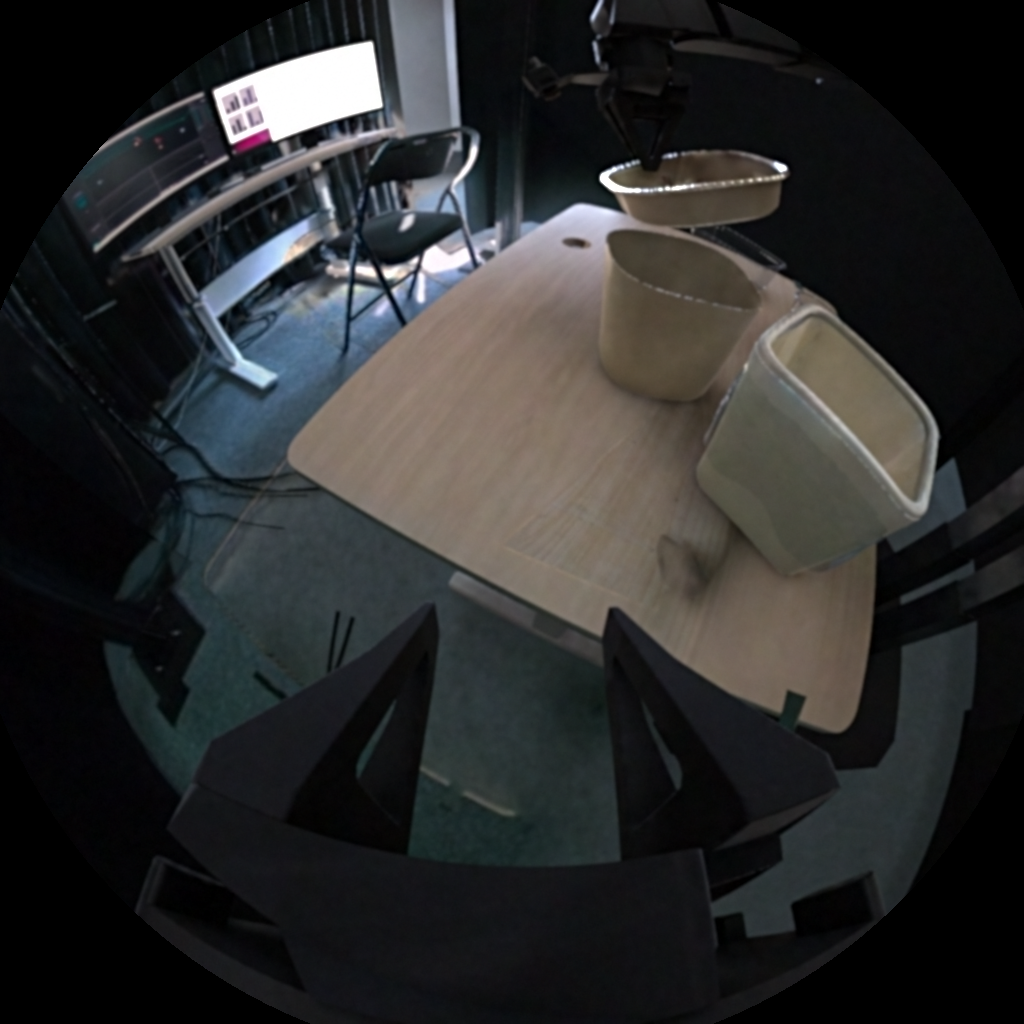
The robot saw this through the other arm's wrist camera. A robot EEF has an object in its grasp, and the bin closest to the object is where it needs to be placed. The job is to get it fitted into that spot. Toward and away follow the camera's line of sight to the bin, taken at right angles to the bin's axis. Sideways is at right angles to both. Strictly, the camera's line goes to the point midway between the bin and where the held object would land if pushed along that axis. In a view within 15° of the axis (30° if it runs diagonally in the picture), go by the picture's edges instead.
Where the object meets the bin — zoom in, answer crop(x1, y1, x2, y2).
crop(550, 110, 840, 400)
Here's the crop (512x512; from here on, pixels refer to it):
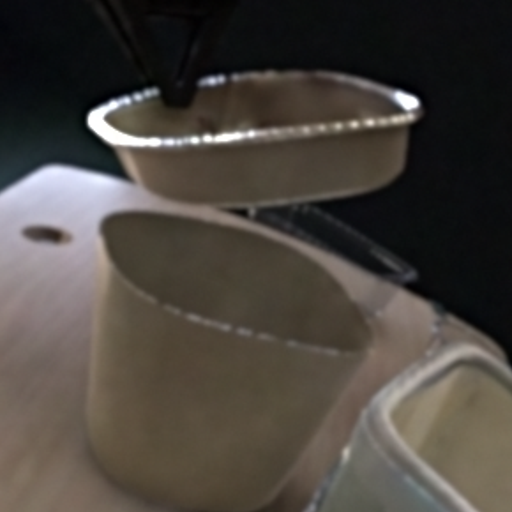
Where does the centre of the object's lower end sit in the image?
[261, 164]
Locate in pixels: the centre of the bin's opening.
[239, 270]
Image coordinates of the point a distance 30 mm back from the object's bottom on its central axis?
[248, 109]
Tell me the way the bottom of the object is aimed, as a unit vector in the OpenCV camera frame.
[0.42, 0.49, 0.77]
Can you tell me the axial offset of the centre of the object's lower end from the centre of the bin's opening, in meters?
0.058 m
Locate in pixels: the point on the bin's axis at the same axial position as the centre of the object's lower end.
[267, 171]
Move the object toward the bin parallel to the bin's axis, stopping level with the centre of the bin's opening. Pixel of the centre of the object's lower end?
[234, 260]
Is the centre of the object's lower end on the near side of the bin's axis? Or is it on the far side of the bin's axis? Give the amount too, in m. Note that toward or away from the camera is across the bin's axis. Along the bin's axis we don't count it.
Hard to tell from this view: probably between 0.007 m to the far side and 0.019 m to the far side. I'd look again from closer, or from another side.
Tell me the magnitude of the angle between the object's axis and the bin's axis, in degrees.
25.0°
